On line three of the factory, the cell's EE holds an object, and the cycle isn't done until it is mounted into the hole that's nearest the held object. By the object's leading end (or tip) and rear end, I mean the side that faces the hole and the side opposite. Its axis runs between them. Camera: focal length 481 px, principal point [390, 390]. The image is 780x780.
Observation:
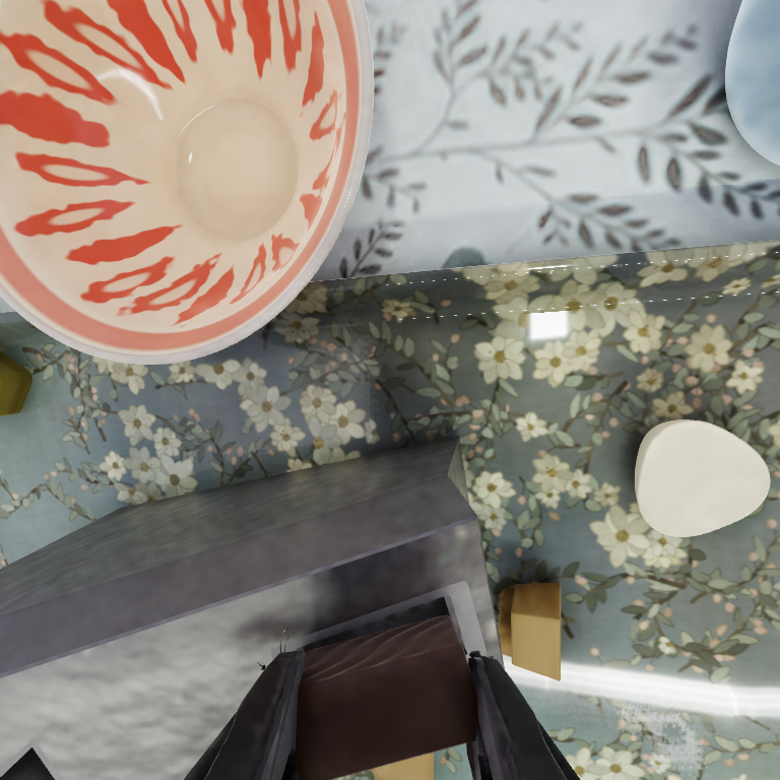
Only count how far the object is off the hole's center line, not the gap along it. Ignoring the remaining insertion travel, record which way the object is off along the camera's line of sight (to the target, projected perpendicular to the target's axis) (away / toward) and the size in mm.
Toward, 1.9 mm
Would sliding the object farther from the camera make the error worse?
No
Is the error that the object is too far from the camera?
No
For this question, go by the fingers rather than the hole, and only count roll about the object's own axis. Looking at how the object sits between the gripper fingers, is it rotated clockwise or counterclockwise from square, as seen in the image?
Counterclockwise
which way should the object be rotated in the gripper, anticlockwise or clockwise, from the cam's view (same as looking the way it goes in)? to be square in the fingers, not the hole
clockwise
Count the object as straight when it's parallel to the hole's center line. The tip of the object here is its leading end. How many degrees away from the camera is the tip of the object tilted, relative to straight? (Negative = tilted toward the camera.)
29°
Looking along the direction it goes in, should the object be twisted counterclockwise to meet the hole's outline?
Yes.
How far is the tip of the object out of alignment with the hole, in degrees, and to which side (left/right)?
6 degrees, right
